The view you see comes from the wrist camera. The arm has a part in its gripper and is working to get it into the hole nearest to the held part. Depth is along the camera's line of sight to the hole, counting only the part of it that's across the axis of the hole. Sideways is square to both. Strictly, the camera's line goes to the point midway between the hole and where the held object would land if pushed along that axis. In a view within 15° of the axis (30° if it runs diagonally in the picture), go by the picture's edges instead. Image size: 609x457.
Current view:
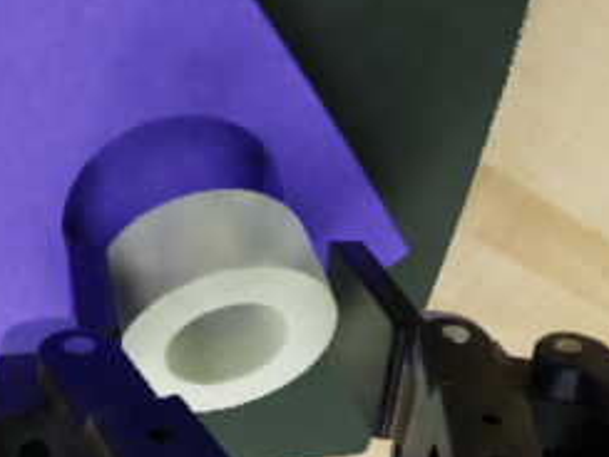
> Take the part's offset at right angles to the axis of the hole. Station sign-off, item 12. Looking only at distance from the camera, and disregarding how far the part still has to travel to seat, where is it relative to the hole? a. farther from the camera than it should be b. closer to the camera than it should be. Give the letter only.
a
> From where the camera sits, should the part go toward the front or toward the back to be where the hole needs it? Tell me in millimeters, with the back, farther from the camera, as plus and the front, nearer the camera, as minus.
-8.2 mm
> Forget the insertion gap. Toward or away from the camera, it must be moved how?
Toward the camera
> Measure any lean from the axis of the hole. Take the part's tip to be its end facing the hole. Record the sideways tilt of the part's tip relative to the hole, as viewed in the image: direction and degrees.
Right, 3.8°
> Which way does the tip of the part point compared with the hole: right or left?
Right
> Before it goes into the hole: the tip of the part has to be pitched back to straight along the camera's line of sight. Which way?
Away from the lens
